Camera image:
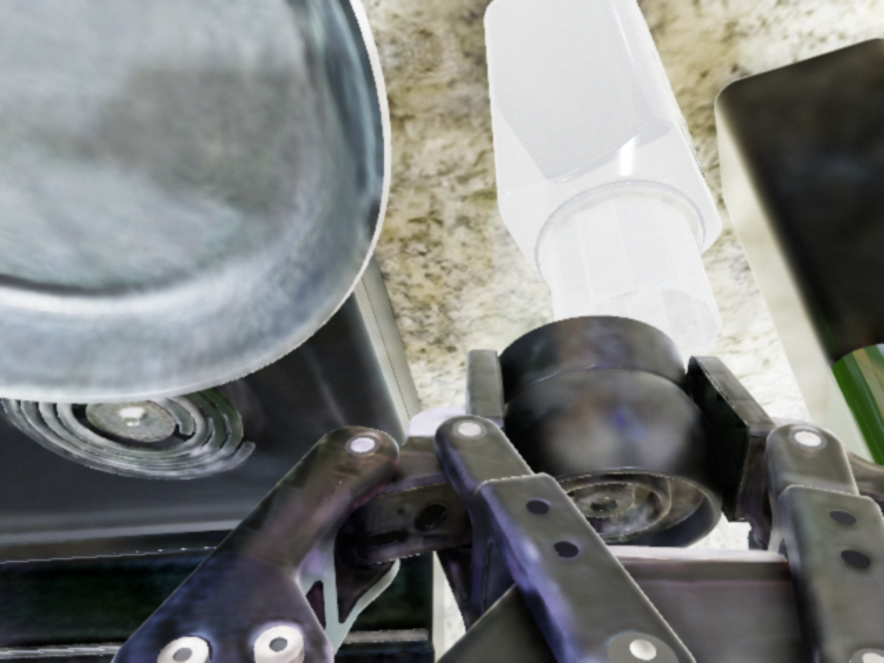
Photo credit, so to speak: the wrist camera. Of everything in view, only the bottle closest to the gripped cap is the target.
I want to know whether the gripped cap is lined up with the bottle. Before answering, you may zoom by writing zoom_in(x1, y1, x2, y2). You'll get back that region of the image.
zoom_in(300, 120, 820, 640)
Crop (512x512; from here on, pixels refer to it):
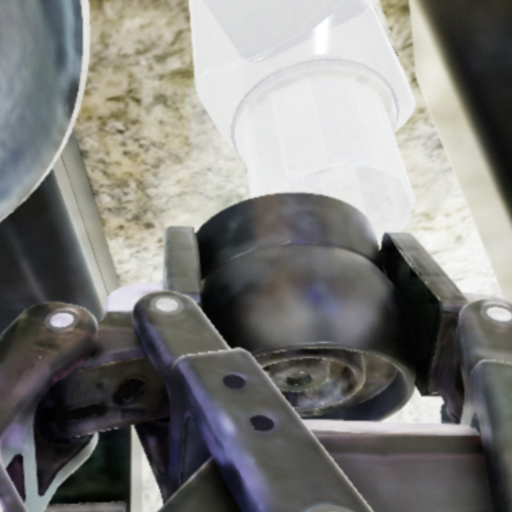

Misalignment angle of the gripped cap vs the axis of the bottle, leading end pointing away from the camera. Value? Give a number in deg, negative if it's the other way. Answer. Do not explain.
1.0

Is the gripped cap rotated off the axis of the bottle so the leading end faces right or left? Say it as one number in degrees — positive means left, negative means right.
-0.2
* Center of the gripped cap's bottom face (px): (279, 253)
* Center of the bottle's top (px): (333, 215)
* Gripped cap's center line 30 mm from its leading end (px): (296, 360)
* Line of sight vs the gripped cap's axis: 54.0°
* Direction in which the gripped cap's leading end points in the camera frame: [0.01, -0.76, 0.65]

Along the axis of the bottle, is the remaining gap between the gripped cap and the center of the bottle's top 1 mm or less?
No
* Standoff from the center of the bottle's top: 11.6 mm
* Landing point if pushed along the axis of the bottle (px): (274, 217)
